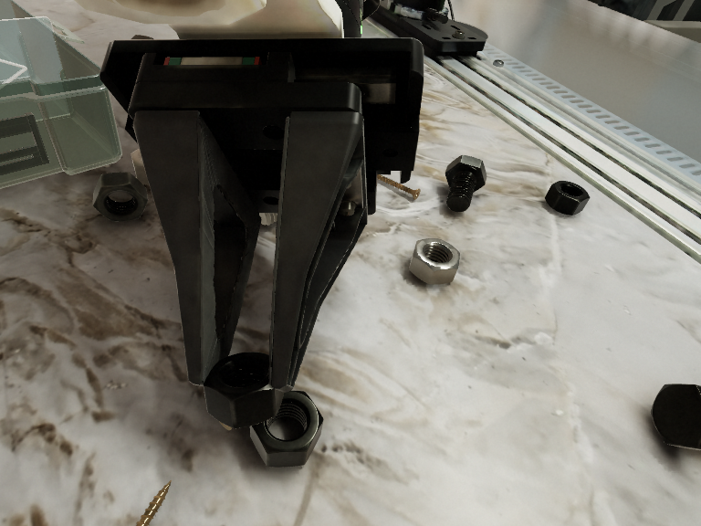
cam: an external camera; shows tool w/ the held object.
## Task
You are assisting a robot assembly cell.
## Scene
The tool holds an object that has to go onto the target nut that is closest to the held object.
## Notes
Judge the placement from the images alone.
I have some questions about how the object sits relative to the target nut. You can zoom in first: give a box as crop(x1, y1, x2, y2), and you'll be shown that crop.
crop(110, 250, 380, 520)
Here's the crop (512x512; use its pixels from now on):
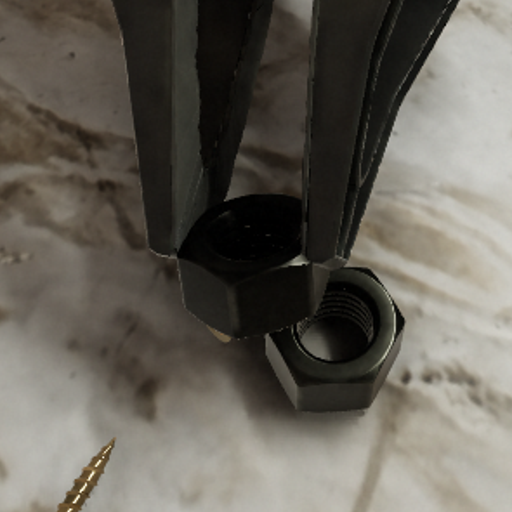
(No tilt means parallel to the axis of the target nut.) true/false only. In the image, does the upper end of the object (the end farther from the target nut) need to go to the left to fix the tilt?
false
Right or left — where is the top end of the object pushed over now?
It is pushed over to the left.
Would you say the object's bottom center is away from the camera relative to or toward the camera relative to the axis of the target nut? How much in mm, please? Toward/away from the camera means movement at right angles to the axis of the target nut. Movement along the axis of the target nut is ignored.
3 mm away
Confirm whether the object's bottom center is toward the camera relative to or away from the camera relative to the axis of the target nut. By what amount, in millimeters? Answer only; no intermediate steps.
3 mm away
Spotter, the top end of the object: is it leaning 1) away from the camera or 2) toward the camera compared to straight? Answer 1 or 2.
1
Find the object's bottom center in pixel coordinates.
[261, 290]
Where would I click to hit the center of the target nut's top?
[336, 320]
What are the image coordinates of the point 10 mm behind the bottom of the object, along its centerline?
[255, 239]
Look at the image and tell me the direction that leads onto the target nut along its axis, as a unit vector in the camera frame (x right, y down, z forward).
[-0.13, 0.72, 0.68]
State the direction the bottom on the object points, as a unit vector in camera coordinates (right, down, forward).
[0.00, 0.93, 0.38]
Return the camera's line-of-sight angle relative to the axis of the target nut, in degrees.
26.6
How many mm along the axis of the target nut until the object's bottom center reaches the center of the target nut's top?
7 mm
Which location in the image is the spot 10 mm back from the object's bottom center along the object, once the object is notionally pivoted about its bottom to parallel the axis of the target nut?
[259, 258]
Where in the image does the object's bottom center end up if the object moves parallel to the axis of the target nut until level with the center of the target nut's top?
[262, 310]
